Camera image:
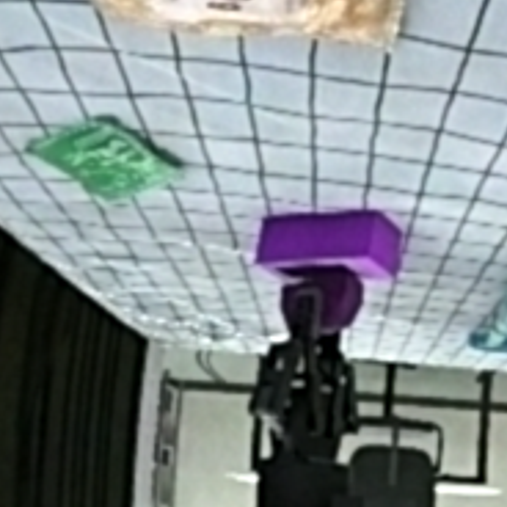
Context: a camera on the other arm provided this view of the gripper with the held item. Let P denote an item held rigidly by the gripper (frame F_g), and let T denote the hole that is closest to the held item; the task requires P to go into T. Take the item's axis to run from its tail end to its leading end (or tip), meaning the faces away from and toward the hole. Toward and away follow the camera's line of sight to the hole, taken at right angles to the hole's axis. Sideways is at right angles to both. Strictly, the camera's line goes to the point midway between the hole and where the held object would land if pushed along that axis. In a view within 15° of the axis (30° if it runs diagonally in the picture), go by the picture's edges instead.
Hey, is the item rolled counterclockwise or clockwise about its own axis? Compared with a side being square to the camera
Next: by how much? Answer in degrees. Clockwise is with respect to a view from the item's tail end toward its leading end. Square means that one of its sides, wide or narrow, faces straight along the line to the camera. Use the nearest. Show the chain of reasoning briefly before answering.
Across its leading end, its midline runs from (289, 290) to (356, 277)
Square to the camera, that would run from (283, 284) to (360, 283)
So it's rolled about 30° counterclockwise
So: Counterclockwise, 30°

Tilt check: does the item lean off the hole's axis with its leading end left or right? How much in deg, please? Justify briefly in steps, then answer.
Leading end at (322, 284)
30 mm back along its center line: (321, 321)
If it were straight, that would be at (317, 322)
The difference has a component of 4.1 px right
At about 1.24 px/mm, that's 4.1 / 1.24 = 3.3 mm
Its tail end leans asin(3.3 / 30) = 6° that way, so its leading end points left
So: Left, 6°

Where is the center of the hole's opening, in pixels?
(316, 271)

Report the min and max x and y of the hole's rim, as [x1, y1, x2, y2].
[272, 263, 361, 279]

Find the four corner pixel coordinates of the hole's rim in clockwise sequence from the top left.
(272, 267), (342, 263), (361, 276), (292, 279)

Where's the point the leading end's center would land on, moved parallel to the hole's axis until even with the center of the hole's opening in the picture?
(323, 274)
